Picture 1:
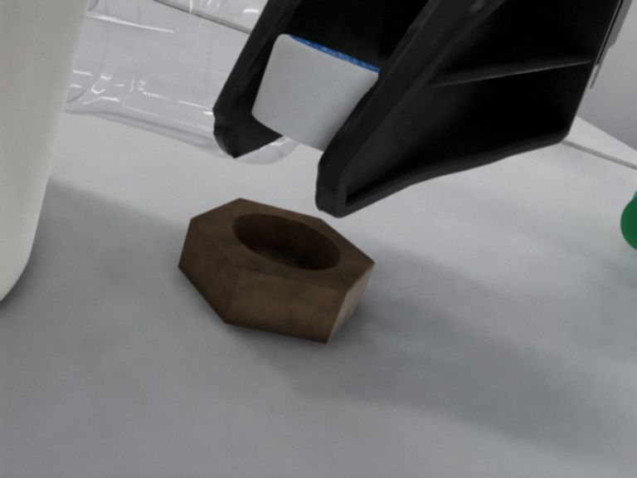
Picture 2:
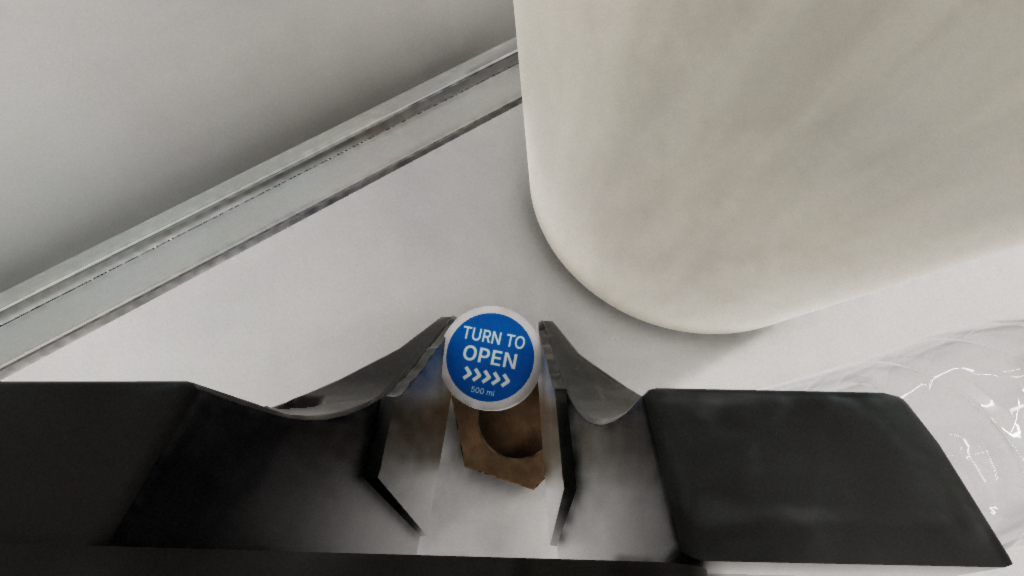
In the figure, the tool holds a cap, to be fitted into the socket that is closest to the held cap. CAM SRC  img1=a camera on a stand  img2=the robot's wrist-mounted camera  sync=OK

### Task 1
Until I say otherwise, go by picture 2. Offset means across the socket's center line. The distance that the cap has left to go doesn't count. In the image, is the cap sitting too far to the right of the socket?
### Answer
No
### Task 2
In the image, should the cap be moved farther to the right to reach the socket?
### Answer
Yes
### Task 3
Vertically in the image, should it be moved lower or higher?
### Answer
Lower
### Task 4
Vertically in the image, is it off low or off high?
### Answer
High
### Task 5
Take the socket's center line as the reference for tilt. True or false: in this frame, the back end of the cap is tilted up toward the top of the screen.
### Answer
False
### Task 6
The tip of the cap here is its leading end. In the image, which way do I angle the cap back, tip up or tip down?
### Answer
Tip down
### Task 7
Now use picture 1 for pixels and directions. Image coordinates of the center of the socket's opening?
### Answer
(287, 240)
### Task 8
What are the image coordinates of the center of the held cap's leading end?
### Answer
(313, 134)
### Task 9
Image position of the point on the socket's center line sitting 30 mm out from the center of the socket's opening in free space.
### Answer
(321, 138)
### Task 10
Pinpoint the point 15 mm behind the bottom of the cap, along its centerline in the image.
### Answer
(336, 71)
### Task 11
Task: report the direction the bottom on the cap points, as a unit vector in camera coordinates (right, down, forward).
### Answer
[-0.35, 0.88, 0.33]
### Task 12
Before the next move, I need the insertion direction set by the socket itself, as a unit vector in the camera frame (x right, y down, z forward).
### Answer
[-0.31, 0.87, 0.38]
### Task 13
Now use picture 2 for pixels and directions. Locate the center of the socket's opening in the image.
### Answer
(516, 415)
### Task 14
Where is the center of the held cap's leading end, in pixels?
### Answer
(494, 362)
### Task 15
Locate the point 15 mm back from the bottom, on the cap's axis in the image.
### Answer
(490, 357)
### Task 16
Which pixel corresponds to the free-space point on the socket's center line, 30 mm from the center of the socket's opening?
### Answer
(515, 412)
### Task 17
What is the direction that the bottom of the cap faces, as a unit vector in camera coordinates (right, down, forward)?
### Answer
[0.03, 0.26, 0.96]
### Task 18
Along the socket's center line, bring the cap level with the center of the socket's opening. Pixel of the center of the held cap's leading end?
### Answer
(499, 375)
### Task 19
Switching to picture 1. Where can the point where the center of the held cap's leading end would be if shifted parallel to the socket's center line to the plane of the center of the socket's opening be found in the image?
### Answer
(271, 261)
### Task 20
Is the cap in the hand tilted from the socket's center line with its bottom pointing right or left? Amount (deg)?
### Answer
left, 2°
